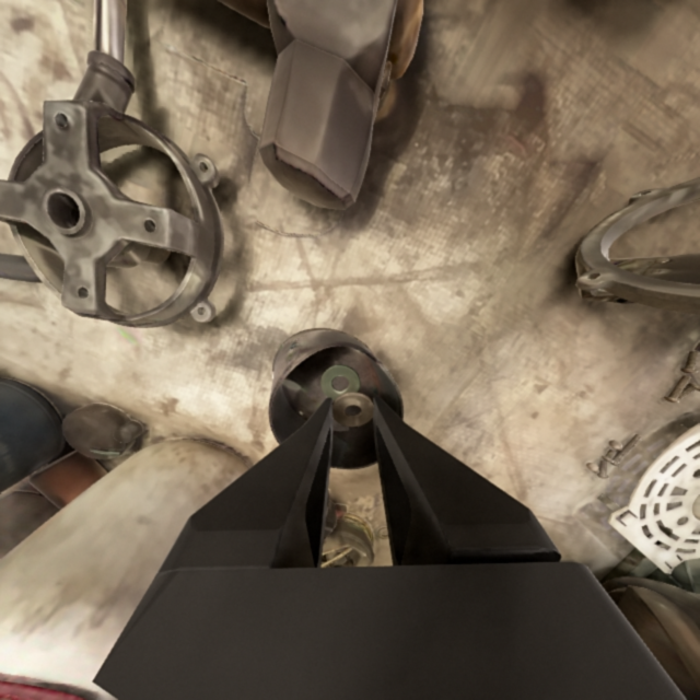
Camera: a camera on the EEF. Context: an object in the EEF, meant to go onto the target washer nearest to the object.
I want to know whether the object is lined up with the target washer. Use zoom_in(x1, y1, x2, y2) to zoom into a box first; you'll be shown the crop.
zoom_in(300, 320, 420, 440)
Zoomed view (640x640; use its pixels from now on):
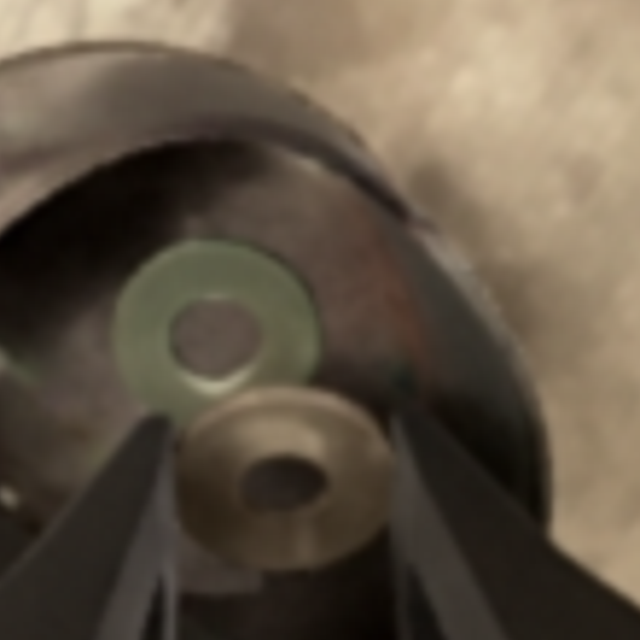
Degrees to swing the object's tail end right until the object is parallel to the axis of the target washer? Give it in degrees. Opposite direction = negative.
-1
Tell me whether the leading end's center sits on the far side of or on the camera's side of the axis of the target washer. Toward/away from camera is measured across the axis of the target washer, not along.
far side
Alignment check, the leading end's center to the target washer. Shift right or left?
left
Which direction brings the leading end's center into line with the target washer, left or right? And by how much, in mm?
left, 7.8 mm
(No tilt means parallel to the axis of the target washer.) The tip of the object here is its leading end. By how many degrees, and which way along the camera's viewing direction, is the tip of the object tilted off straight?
12° toward the camera
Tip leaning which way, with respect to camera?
Toward the camera.
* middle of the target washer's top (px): (217,340)
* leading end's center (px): (282,475)
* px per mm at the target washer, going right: 8.0
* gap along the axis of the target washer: 26.4 mm
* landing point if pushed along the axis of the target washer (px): (279,355)
